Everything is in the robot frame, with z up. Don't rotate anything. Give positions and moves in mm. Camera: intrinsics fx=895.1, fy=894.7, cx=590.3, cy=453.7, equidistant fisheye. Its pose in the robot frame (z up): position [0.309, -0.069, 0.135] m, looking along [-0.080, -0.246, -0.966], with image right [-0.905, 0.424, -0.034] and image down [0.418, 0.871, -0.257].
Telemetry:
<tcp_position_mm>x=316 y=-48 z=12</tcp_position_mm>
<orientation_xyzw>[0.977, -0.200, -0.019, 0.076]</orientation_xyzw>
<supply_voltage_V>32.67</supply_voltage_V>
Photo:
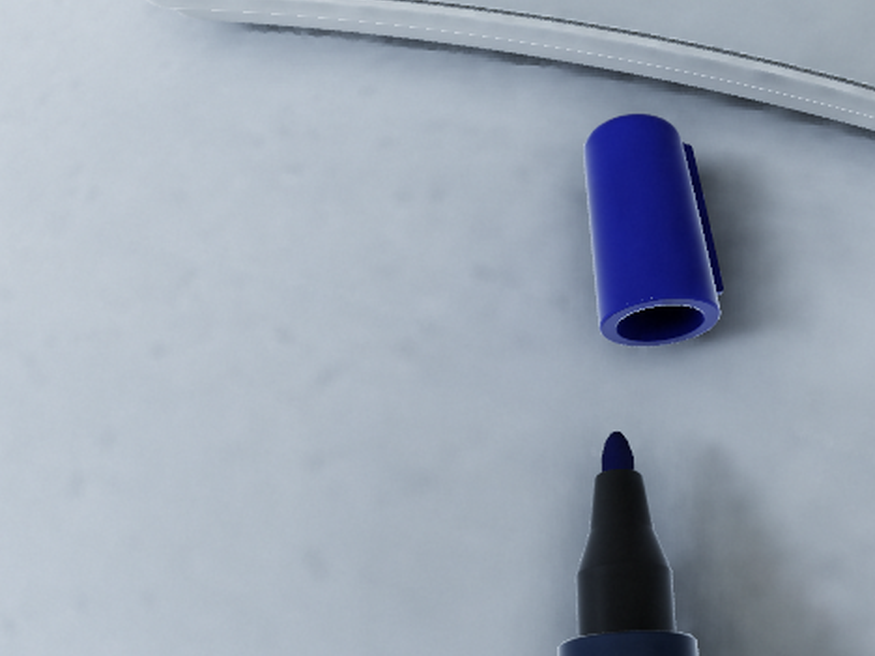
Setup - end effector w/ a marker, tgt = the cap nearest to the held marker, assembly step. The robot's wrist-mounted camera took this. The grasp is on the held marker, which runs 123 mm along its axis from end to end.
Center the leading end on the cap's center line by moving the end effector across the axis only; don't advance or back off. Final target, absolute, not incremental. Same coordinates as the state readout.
x=308 y=-45 z=9
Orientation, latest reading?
[0.977, -0.200, -0.019, 0.076]
